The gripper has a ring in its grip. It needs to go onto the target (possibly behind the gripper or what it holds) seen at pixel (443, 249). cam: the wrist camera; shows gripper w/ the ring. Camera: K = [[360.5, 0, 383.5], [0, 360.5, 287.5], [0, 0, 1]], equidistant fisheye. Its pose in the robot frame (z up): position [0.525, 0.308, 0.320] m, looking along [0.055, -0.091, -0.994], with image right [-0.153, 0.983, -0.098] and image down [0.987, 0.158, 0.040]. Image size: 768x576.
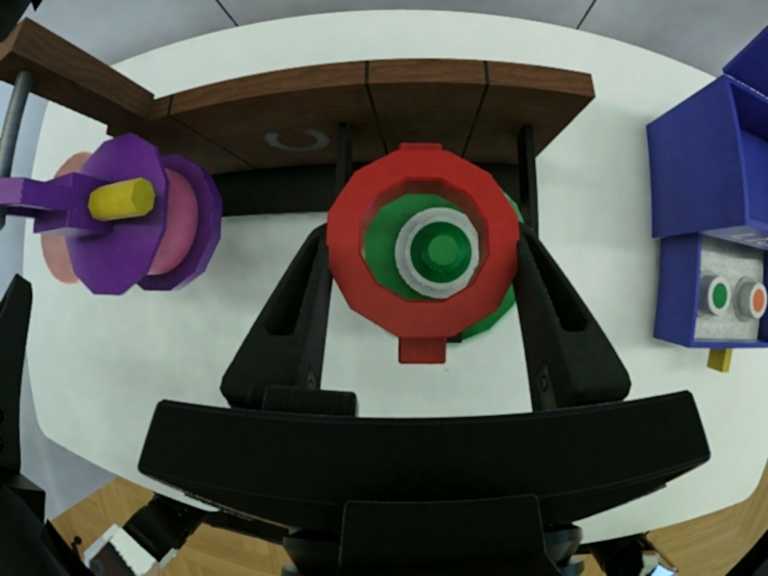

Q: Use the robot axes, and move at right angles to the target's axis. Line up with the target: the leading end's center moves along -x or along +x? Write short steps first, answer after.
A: Move right ≈ 10.4 mm, along [-0.15, 0.99, 0.00]
Move down in the image ≈ -1.9 mm, along [0.99, 0.15, 0.00]
x: 10.4 × -0.15 + -1.9 × 0.99 = -3.4 mm
=> -x

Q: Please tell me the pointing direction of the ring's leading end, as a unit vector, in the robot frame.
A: [0.18, -0.03, -0.98]

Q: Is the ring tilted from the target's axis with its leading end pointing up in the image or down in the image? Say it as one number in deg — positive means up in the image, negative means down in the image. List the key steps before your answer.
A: Leading end at (421, 247)
10 mm back along its center line: (423, 240)
If it were straight, that would be at (422, 245)
The difference has a component of 5.4 px up in the image
At about 3.09 px/mm, that's 5.4 / 3.09 = 1.7 mm
Its tail end leans asin(1.7 / 10) = 10° that way, so its leading end points down in the image
=> -10

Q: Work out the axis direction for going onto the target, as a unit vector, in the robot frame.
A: [0.00, 0.00, -1.00]

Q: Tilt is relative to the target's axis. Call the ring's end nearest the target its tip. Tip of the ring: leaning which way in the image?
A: Left

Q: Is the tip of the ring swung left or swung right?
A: It's swung left.

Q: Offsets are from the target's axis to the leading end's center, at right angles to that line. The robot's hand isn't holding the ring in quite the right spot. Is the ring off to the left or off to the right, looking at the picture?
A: It's off to the left.

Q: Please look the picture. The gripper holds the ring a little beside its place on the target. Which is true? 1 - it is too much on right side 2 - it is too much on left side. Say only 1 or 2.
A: 2

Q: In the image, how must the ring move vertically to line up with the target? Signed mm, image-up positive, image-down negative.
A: +1.9 mm

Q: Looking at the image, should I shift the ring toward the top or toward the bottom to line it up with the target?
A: Shift it toward the top of the image.
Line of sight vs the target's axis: 5°
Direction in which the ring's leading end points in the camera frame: [0.04, 0.13, 0.99]
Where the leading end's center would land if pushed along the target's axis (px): (421, 254)
